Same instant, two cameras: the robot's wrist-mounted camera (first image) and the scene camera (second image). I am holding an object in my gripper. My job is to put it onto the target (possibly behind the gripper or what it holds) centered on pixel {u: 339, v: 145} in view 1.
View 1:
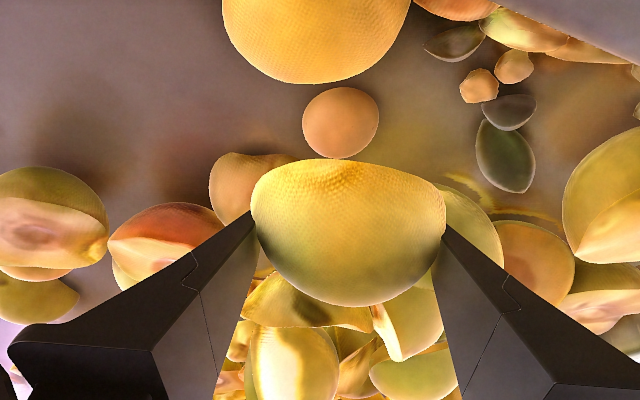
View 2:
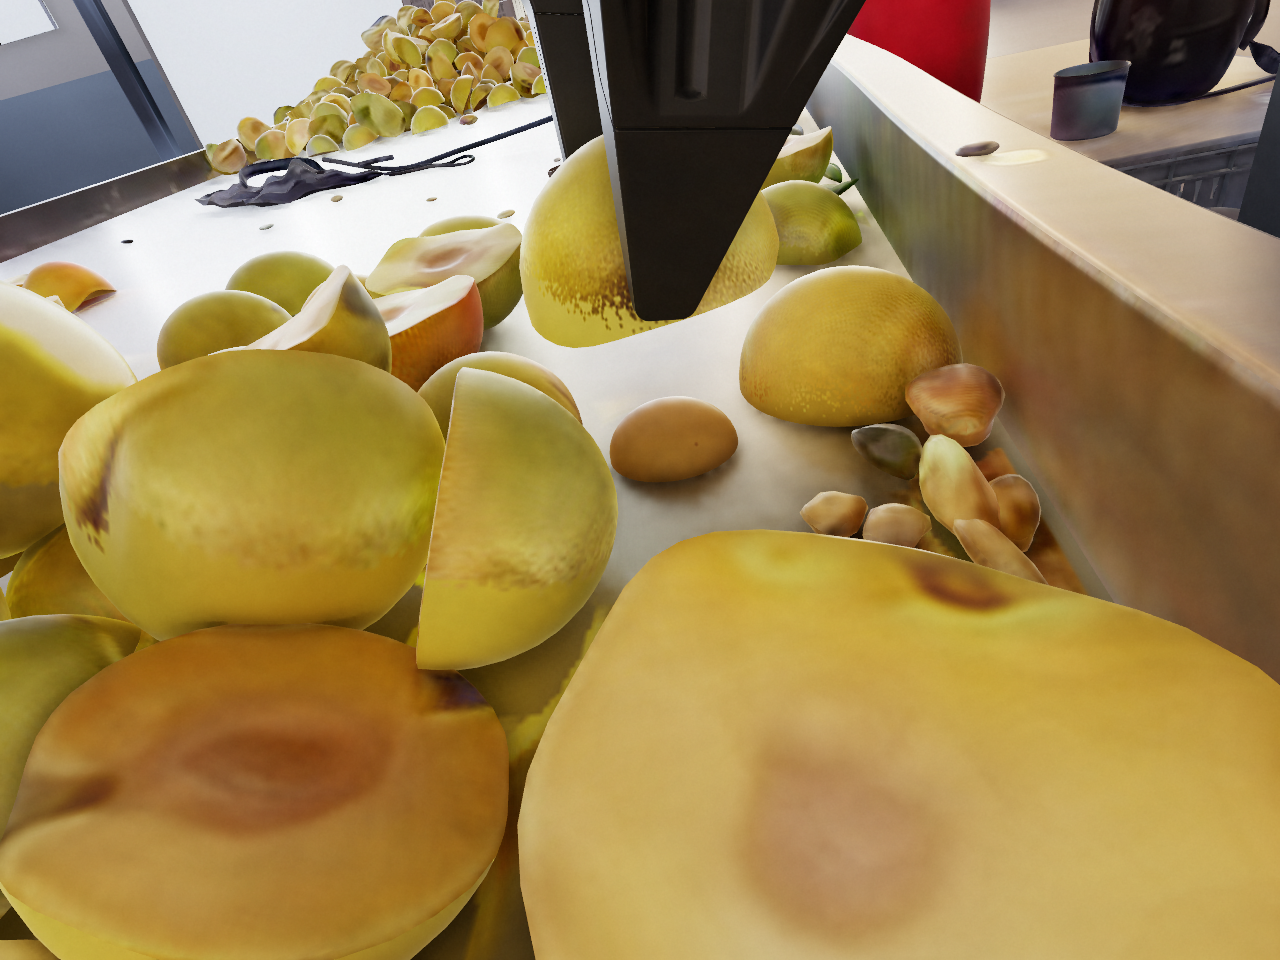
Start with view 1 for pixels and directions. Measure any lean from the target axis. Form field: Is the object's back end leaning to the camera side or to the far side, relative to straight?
The back end leans 4° to the far side.
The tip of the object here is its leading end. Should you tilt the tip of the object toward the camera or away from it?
away
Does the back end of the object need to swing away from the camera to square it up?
No
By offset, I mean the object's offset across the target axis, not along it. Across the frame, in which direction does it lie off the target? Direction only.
right
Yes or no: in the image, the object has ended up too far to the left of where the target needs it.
No
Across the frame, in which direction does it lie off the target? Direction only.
right
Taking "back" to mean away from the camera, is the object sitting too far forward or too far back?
too far forward
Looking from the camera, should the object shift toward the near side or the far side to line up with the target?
Far side
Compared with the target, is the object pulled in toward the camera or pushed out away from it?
Pulled in
